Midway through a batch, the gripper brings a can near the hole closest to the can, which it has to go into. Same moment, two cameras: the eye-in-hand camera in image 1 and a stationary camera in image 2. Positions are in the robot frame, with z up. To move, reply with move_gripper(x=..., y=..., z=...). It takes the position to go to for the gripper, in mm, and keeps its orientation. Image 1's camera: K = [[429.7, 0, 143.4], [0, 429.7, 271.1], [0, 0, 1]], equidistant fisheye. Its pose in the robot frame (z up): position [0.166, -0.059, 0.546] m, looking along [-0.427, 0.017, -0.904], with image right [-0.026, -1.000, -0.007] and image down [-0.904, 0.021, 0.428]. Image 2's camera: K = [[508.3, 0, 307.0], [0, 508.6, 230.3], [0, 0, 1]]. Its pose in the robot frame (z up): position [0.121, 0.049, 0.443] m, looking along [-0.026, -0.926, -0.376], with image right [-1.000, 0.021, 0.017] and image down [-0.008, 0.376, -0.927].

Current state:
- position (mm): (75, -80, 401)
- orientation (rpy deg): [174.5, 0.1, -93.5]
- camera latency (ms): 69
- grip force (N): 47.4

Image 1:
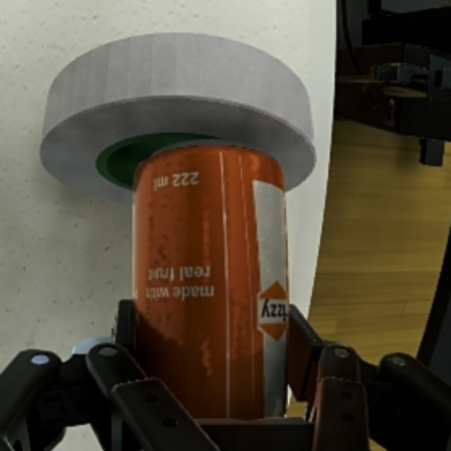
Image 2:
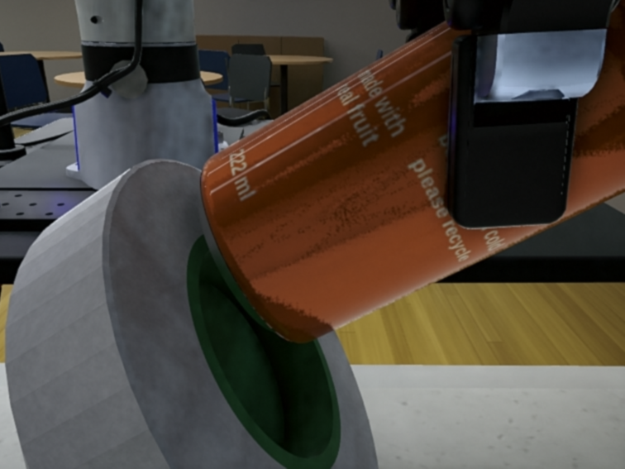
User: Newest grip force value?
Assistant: 47.4 N

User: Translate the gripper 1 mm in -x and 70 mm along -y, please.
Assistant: move_gripper(x=74, y=-150, z=401)
